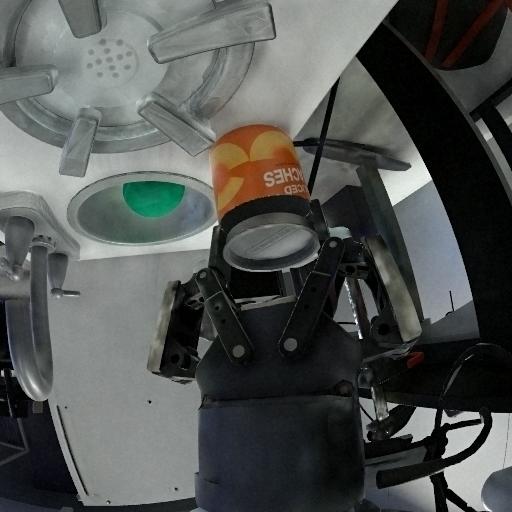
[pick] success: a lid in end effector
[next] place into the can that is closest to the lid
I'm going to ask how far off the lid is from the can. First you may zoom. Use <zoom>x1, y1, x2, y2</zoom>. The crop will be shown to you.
<zoom>190, 160, 340, 310</zoom>
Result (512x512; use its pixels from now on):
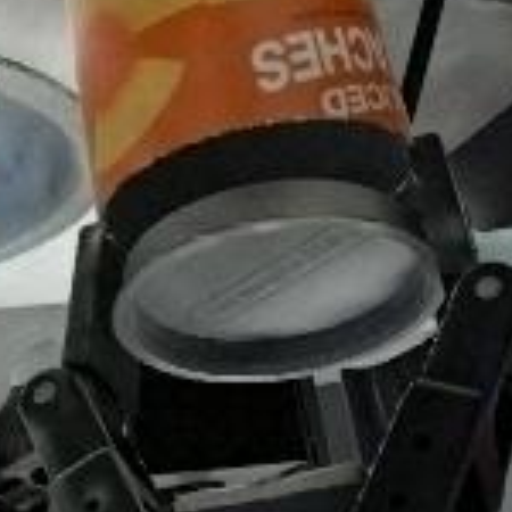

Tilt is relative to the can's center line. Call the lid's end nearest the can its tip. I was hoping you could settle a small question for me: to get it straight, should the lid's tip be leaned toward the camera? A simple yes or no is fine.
Yes

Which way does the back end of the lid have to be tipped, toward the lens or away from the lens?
Away from the lens

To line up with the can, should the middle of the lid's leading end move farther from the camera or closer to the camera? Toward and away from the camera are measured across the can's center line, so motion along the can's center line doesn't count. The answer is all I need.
Closer

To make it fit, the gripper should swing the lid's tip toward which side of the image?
Left

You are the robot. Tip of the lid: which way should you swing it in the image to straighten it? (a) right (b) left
b

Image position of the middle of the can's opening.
(260, 196)

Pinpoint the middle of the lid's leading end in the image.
(275, 270)

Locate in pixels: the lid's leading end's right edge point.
(425, 245)

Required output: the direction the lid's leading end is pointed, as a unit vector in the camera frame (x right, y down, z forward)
[-0.11, -0.89, 0.45]

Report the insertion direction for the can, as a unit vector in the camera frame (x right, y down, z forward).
[-0.19, -0.95, 0.24]

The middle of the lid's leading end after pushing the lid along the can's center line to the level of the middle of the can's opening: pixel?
(261, 207)

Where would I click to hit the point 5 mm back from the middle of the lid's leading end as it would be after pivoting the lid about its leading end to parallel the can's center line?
(280, 294)

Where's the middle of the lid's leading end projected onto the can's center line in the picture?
(274, 261)
